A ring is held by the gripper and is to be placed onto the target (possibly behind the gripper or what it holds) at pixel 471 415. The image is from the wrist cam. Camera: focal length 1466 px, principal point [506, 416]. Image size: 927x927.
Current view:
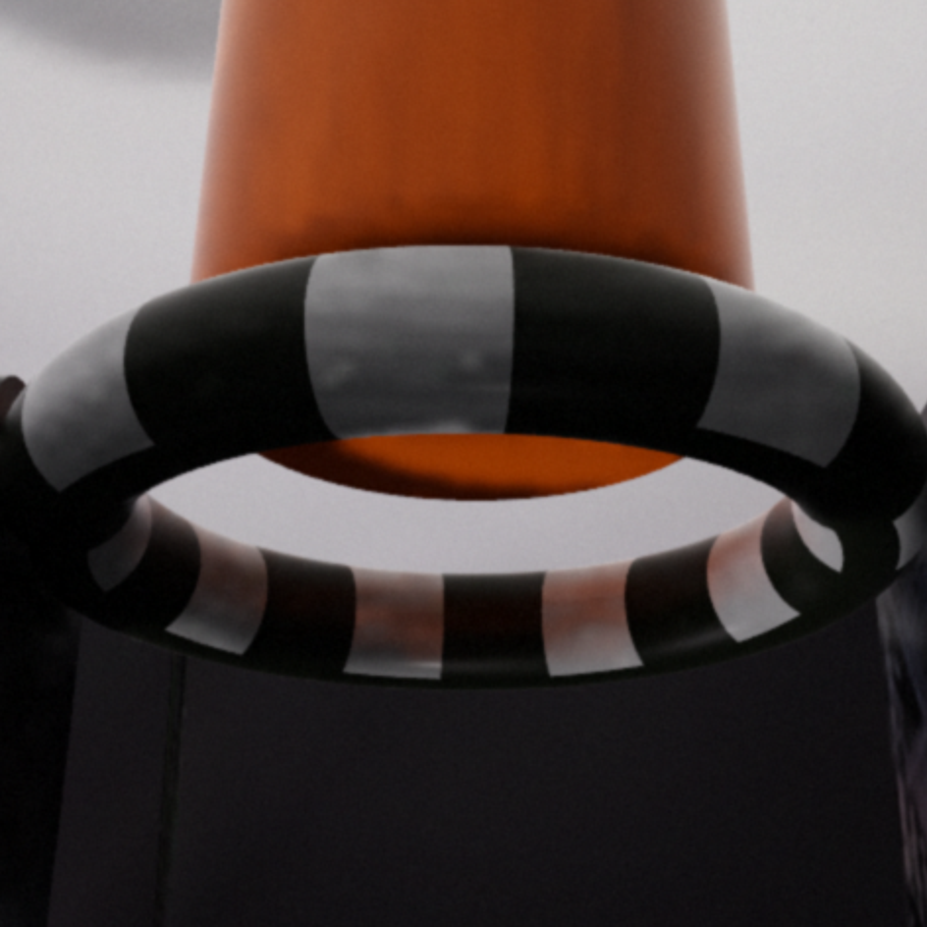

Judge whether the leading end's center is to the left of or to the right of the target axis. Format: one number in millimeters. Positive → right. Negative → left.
-0.2
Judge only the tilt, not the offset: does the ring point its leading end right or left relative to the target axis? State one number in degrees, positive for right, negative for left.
0
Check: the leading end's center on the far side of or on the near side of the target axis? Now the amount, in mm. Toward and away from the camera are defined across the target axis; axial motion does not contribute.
2.1 mm to the near side
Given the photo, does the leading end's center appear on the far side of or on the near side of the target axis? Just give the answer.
Near side
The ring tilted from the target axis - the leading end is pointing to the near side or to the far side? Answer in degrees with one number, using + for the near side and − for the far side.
0
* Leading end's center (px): [467, 453]
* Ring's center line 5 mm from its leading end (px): [467, 522]
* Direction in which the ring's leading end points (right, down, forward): [-0.01, -0.91, 0.42]
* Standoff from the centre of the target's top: 3.8 mm
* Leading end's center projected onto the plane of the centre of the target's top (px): [468, 402]
